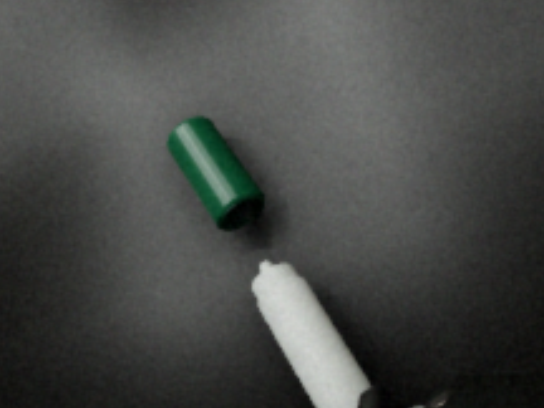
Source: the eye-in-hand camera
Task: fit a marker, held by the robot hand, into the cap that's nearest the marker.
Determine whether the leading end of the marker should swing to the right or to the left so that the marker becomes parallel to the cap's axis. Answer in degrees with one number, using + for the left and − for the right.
3
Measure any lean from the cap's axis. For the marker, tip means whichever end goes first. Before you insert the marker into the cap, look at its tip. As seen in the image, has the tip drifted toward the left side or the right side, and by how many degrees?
The right side, 3 degrees
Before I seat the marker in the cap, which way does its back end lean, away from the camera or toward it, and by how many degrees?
Toward the camera, by 7 degrees.
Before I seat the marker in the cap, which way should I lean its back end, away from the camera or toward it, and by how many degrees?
Away from the camera, by 7 degrees.
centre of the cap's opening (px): (242, 214)
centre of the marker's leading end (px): (263, 262)
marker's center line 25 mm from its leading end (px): (299, 324)
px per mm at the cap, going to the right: 3.0
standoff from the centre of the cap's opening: 18.5 mm
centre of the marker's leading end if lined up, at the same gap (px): (271, 256)
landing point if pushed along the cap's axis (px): (234, 219)
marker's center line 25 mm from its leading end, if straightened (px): (305, 324)
